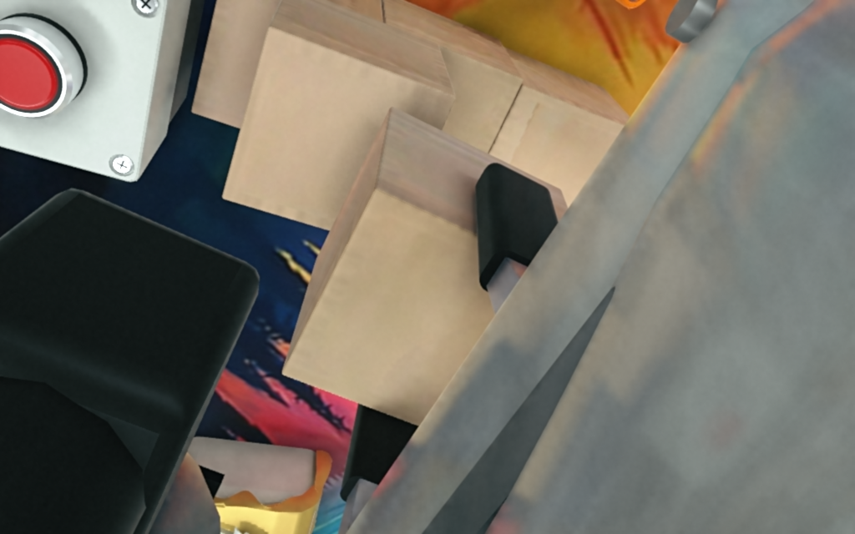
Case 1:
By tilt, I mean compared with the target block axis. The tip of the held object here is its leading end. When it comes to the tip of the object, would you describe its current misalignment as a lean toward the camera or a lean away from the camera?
Away

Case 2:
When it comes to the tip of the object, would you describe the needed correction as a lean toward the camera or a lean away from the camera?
Toward

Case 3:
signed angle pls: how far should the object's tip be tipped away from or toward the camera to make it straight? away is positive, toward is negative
-3.8°

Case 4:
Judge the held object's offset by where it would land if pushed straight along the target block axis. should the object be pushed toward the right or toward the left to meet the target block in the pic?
toward the right

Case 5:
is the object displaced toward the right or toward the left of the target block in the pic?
toward the left

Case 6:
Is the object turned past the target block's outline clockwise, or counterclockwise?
clockwise

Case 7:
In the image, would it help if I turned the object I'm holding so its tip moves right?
No
